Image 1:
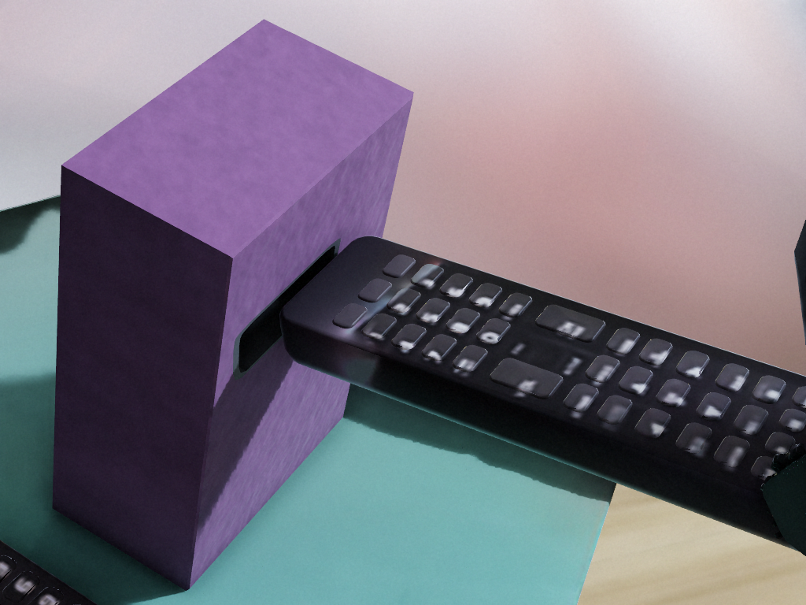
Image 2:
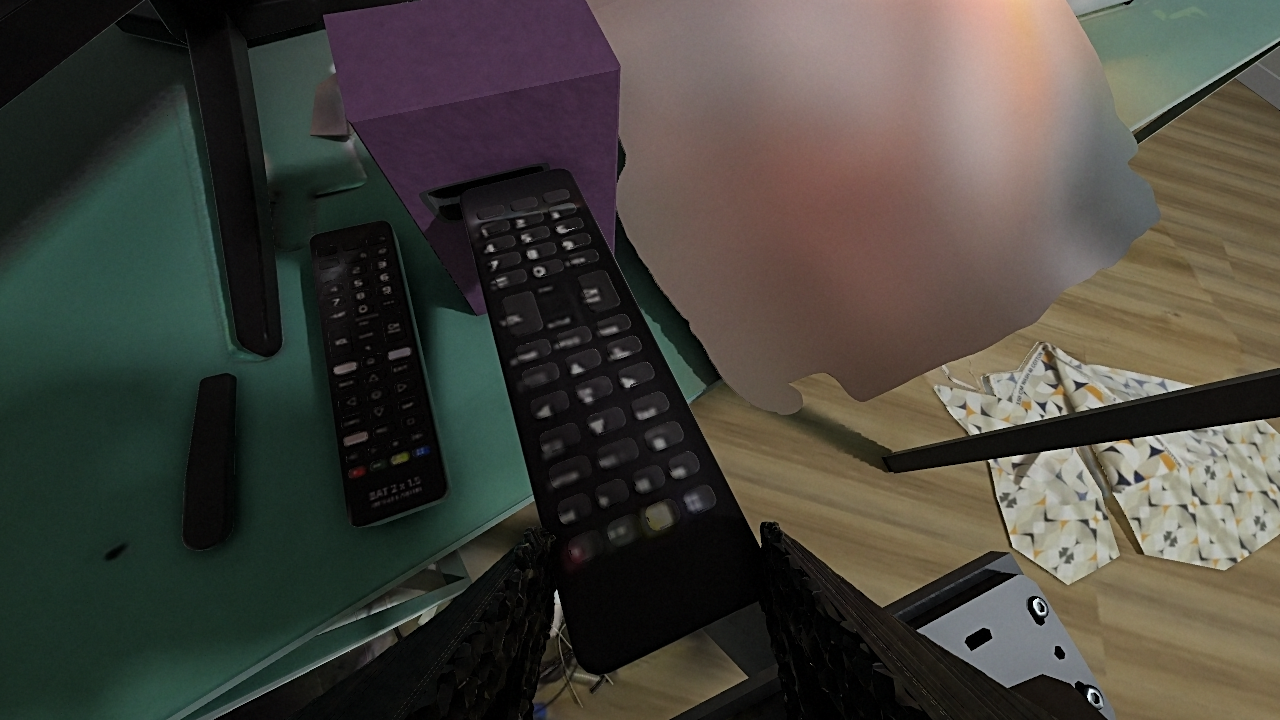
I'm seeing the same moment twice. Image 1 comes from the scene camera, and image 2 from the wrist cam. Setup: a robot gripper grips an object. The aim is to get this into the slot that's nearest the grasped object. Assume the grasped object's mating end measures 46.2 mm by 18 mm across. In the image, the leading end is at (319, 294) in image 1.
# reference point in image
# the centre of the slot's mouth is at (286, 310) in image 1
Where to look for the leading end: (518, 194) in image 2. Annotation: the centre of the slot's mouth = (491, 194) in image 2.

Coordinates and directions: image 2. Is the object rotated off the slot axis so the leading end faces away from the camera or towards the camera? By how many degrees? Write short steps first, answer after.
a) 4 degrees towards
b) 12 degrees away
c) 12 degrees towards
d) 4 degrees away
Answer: If it were straight, the object would be seen about 47° from end-on
It's seen about 35° from end-on
Its back end leans 47 - 35 = 12° towards the camera, so its leading end points away from the camera
Answer: b

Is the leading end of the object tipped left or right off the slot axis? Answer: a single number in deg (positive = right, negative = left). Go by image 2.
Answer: 1

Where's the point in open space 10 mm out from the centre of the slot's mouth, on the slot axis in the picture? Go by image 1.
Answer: (316, 327)

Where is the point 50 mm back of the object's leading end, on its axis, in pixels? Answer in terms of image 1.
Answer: (477, 350)

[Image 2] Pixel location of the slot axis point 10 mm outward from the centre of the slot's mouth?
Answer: (498, 213)

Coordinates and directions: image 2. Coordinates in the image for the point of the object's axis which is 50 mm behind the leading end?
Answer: (549, 275)

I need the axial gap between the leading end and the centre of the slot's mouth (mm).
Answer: 3.8 mm

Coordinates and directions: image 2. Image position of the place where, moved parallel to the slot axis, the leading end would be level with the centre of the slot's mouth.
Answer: (516, 187)

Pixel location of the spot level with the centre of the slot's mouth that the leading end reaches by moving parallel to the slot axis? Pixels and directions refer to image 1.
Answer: (307, 288)
